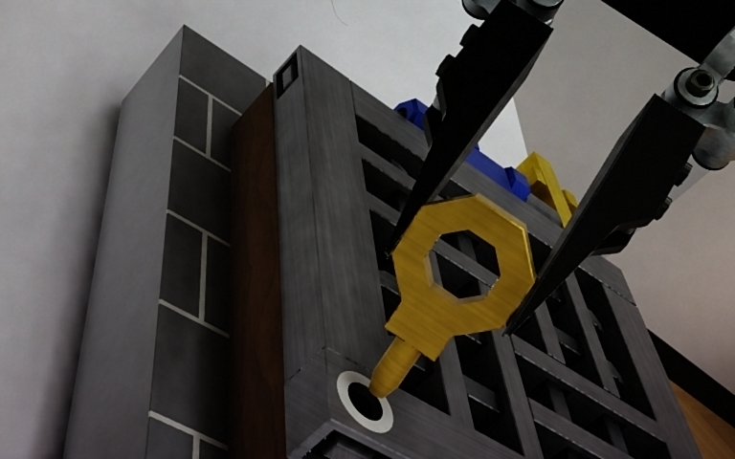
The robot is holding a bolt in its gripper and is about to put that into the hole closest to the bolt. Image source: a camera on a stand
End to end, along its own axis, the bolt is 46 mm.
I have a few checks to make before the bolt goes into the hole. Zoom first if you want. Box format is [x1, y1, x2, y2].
[240, 239, 460, 459]
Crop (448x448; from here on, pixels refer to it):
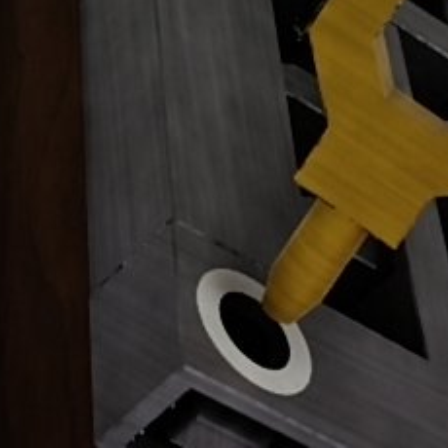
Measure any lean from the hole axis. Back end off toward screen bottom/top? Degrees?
Toward screen top, 14°
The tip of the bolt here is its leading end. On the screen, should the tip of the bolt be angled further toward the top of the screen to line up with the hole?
Yes
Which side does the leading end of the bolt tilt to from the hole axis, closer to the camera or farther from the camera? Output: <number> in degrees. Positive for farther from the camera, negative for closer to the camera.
-8
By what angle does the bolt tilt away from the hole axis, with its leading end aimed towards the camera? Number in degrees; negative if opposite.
8
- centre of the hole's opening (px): (254, 330)
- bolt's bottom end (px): (275, 314)
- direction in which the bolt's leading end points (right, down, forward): [-0.53, 0.81, 0.26]
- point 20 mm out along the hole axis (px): (389, 213)
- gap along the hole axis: 3 mm
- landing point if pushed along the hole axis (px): (256, 331)
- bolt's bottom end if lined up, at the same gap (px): (274, 313)
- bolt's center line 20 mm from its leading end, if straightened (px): (412, 195)
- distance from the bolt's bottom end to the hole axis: 0 mm
